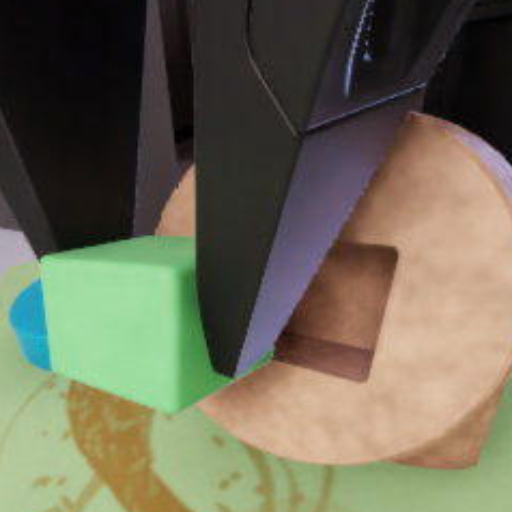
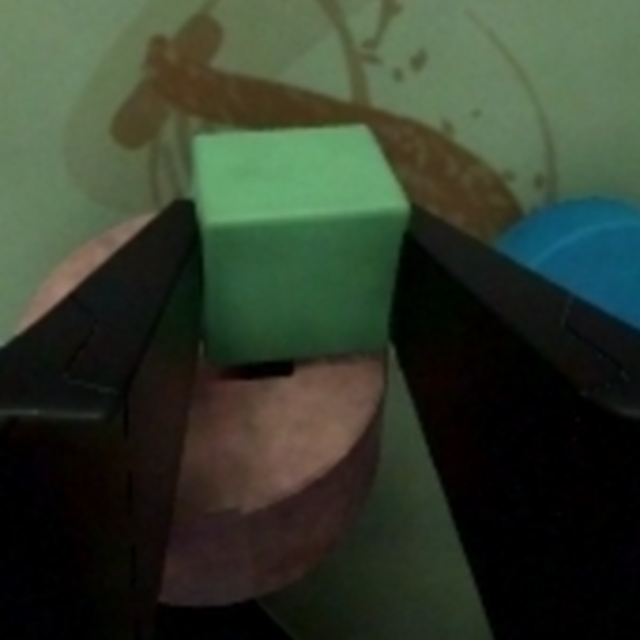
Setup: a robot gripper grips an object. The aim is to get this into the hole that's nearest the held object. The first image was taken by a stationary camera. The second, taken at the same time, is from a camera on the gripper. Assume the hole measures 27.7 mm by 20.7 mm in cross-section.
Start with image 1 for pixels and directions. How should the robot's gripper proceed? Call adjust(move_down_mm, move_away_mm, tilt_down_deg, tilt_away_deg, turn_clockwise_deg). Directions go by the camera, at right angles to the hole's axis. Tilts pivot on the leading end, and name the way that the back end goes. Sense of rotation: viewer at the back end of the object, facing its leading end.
adjust(6.5, -11.9, 1, -3, 4)
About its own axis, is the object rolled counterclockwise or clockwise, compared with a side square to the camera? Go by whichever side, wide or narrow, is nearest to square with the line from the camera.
clockwise
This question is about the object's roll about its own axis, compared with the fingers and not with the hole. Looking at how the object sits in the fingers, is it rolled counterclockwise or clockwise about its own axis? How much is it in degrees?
counterclockwise, 6 deg
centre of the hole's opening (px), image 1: (287, 302)
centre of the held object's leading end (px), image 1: (207, 293)
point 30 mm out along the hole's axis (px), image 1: (182, 352)
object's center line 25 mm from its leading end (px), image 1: (108, 327)
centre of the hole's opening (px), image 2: (199, 325)
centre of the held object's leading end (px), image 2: (285, 308)
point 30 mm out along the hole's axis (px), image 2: (183, 171)
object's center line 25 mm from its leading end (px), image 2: (293, 178)
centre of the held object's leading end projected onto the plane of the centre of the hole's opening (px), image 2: (285, 316)
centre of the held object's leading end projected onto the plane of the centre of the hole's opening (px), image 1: (212, 291)
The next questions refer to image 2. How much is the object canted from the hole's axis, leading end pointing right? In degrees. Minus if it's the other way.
-3
